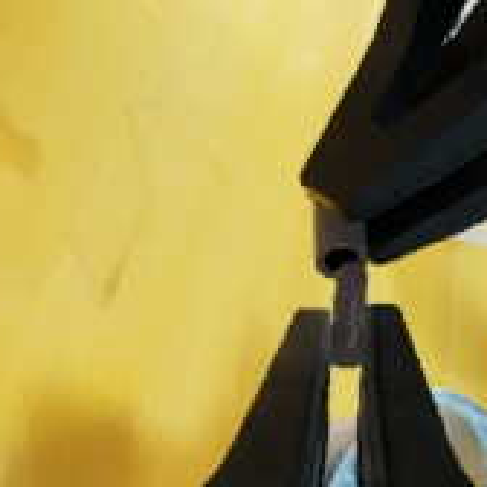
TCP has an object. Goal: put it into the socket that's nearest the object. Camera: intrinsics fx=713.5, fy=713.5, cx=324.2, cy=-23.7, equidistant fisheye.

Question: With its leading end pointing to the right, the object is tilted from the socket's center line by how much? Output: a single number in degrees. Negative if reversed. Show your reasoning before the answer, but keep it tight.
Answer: Leading end at [353, 270]
10 mm back along its center line: [348, 323]
If it were straight, that would be at [356, 318]
The difference has a component of 8.1 px to the left
At about 6.92 px/mm, that's 8.1 / 6.92 = 1.2 mm
Its tail end leans asin(1.2 / 10) = 7° that way, so its leading end points to the right
So: 7
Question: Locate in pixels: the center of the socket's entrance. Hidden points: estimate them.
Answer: [341, 262]
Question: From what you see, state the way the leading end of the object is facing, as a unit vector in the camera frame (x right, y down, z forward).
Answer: [0.10, -0.49, 0.87]
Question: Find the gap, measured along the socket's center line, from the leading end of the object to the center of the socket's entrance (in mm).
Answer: 1.9 mm
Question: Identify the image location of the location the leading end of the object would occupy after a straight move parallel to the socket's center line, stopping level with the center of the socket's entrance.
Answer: [352, 262]
